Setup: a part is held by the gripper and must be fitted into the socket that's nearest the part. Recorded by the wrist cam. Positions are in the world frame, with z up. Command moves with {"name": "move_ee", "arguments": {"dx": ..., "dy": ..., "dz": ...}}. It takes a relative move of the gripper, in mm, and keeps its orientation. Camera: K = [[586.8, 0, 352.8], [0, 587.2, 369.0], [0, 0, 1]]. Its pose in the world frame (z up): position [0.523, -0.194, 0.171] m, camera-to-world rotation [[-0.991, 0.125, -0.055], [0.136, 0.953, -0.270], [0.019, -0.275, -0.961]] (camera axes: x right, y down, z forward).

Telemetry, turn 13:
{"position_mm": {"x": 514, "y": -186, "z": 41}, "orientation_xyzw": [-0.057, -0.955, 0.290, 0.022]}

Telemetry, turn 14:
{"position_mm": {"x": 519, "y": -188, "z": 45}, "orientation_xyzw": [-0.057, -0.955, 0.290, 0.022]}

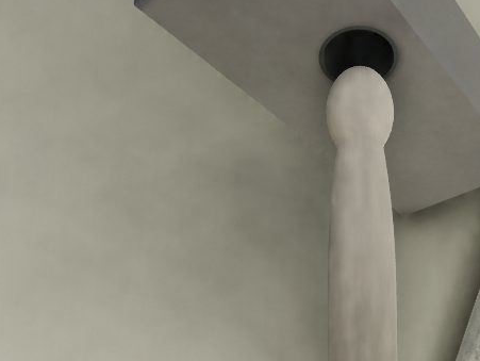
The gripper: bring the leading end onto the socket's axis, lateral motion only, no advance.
{"name": "move_ee", "arguments": {"dx": 0, "dy": 0, "dz": 0}}

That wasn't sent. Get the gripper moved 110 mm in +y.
{"name": "move_ee", "arguments": {"dx": 0, "dy": 110, "dz": 0}}
